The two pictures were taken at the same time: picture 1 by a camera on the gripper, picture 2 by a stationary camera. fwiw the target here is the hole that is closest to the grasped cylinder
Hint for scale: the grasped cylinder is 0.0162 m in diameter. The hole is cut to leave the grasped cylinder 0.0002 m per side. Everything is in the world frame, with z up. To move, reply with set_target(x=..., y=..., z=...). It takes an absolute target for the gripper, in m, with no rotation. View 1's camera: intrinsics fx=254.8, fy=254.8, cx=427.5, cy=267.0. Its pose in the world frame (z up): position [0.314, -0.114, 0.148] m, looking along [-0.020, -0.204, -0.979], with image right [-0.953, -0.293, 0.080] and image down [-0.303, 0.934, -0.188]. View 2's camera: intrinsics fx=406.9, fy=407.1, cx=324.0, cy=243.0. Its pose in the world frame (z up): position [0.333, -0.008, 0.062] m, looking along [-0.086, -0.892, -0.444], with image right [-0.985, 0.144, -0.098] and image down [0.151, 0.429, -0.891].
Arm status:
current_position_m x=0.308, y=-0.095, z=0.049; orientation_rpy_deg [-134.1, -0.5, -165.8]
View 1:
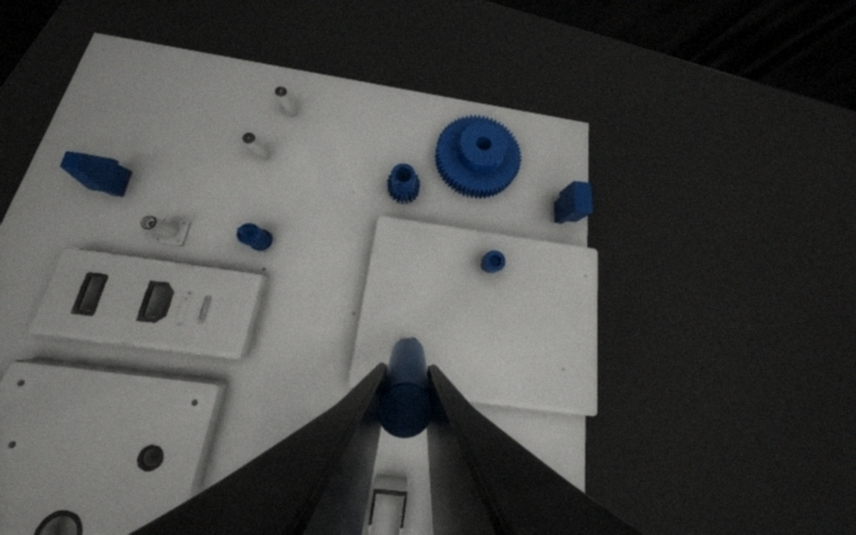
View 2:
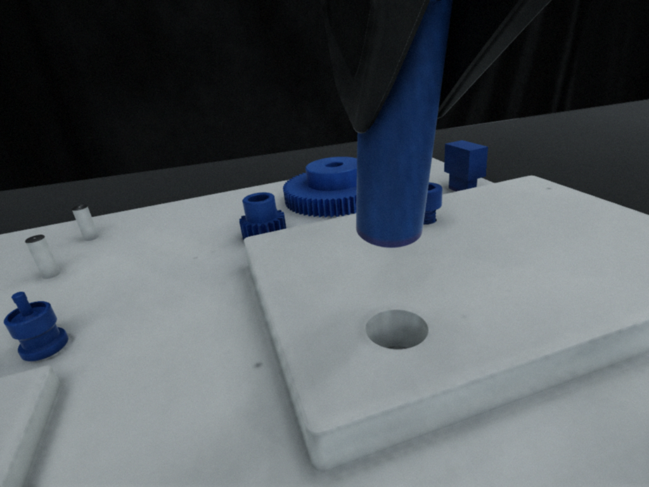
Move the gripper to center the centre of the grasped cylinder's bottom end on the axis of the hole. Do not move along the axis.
set_target(x=0.307, y=-0.093, z=0.049)
